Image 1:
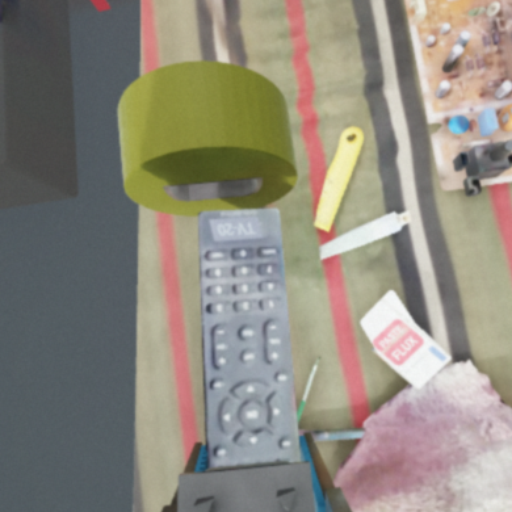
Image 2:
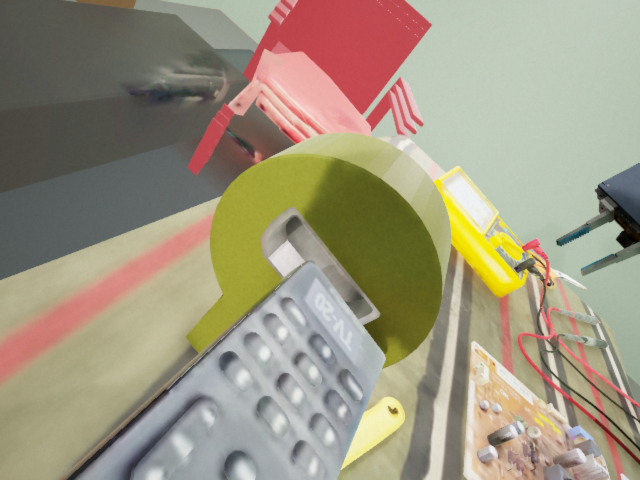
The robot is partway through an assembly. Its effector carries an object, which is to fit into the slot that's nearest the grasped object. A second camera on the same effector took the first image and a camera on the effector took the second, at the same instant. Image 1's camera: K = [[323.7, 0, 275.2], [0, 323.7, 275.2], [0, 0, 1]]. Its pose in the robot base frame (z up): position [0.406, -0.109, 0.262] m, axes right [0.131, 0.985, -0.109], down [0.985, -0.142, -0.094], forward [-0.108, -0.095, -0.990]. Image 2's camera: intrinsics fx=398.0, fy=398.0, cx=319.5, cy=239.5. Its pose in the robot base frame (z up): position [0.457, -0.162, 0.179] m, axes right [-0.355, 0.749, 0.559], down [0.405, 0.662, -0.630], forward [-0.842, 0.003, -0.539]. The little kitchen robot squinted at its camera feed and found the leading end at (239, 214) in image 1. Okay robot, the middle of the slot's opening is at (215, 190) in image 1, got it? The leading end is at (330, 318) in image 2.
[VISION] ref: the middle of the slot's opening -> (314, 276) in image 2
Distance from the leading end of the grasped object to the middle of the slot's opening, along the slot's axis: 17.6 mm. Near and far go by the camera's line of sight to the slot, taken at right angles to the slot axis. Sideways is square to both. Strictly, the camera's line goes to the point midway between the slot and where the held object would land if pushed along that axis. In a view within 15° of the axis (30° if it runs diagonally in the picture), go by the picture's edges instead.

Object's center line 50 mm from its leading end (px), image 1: (244, 304)
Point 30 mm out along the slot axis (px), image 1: (221, 241)
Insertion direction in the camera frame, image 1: [-0.13, -0.99, 0.11]
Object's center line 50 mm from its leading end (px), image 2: (253, 428)
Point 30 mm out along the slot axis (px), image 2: (280, 321)
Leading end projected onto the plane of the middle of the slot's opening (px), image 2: (345, 292)
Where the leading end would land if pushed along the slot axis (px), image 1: (235, 184)
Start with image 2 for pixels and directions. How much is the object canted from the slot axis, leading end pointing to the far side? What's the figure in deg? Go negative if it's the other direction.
1
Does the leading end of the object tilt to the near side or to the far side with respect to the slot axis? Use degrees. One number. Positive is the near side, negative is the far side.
-1
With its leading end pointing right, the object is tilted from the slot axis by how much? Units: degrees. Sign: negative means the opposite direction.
3
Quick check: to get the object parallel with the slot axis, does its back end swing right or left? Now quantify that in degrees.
Right, 3°
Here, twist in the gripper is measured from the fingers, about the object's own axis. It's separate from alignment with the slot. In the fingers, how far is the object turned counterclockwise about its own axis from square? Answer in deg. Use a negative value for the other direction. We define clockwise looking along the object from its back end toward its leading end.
-1
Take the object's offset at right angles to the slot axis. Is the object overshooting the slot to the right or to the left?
right
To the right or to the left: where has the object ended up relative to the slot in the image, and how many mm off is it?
To the right, 13.4 mm
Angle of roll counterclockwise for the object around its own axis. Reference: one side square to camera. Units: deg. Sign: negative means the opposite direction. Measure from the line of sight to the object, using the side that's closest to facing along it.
-21
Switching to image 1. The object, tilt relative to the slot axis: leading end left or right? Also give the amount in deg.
Right, 3°
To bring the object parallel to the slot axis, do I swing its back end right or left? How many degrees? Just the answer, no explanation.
Right, 3°
